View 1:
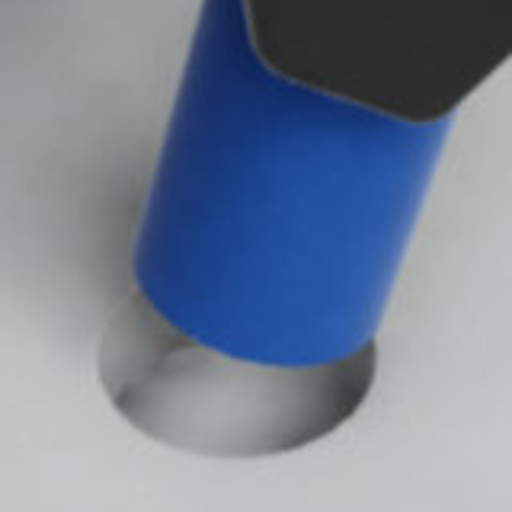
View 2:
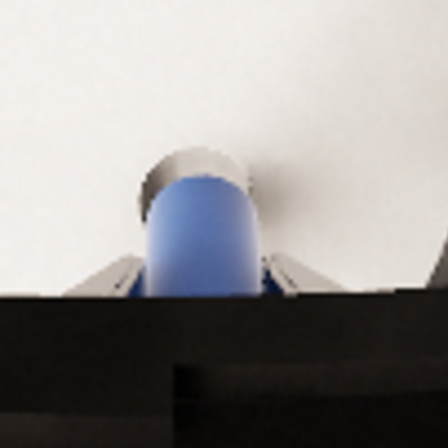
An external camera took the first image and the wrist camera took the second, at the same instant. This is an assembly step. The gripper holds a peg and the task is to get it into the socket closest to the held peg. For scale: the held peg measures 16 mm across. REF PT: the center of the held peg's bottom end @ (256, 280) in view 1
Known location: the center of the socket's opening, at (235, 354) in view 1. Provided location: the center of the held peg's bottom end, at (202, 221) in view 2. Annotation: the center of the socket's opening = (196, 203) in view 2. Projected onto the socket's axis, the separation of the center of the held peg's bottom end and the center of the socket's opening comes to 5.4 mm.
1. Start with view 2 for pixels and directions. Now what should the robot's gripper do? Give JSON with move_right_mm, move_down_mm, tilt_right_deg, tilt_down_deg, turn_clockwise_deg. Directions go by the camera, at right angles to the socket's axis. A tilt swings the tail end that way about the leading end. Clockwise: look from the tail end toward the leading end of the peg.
{"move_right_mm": -0.7, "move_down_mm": -1.7, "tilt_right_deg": 1, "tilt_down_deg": -15, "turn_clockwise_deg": 0}
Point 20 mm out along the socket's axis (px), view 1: (225, 116)
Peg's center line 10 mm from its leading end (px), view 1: (296, 160)
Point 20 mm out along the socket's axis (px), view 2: (200, 232)
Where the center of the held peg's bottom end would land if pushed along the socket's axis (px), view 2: (201, 214)
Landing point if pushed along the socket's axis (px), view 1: (259, 342)
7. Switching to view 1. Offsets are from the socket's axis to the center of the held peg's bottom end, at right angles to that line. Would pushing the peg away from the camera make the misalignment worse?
Yes
